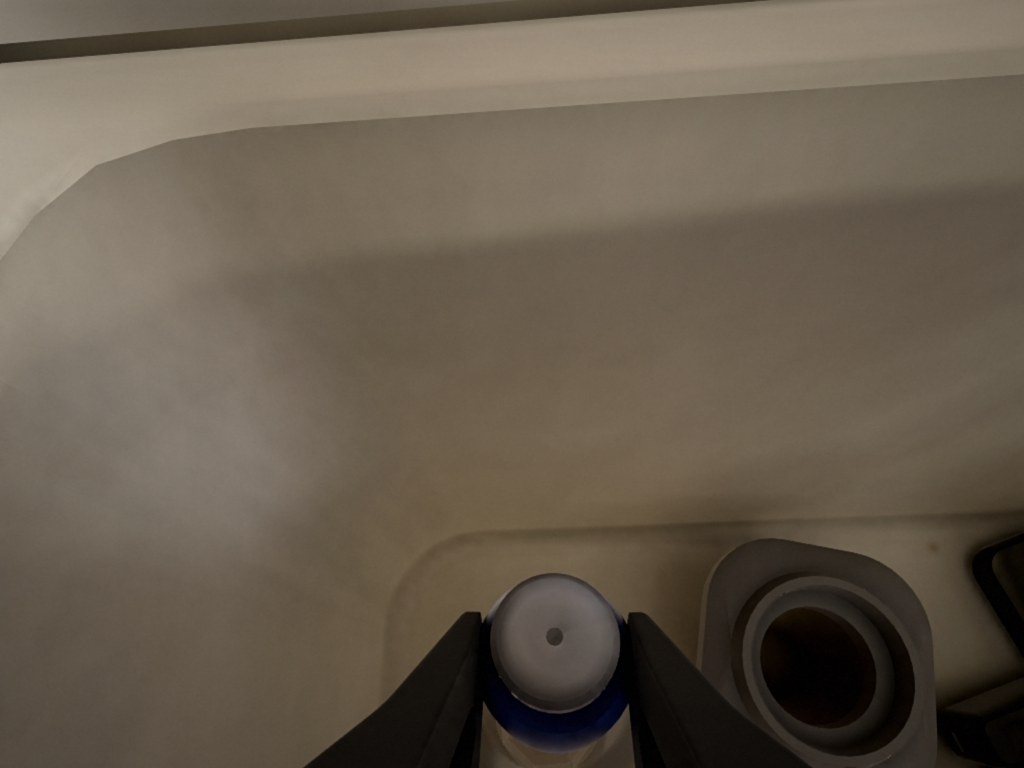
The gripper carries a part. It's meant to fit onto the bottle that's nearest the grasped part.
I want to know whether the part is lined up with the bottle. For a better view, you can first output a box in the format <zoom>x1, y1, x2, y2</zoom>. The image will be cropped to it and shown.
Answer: <zoom>350, 418, 700, 768</zoom>
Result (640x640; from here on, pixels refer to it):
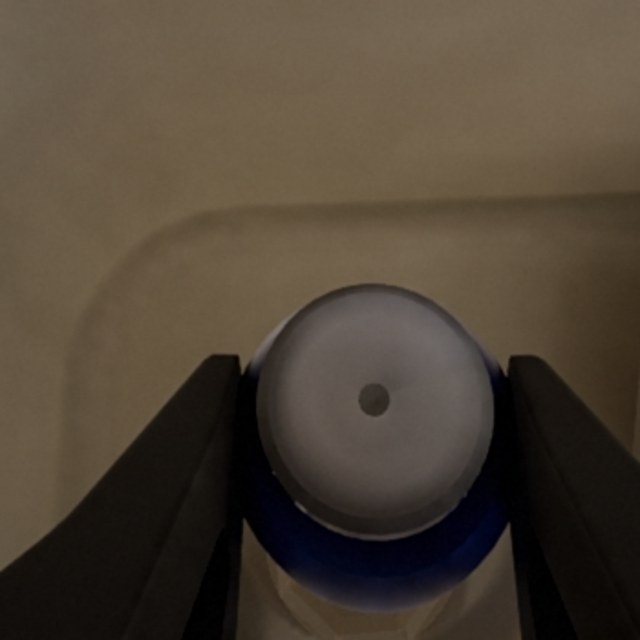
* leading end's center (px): [374, 459]
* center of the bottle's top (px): [362, 546]
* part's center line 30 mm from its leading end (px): [374, 399]
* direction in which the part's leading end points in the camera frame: [0.06, 0.53, 0.84]
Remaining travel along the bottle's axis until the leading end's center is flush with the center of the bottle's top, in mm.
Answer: Hard to tell from nearly end-on: about 11 to 27 mm. A side view would help.
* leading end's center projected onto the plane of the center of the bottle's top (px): [374, 453]
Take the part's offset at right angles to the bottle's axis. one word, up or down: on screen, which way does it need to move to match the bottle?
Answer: down
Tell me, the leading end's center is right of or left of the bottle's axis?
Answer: right
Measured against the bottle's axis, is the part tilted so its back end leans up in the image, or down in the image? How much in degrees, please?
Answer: up, 10°
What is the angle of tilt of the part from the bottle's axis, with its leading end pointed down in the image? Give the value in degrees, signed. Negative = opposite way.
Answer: 10
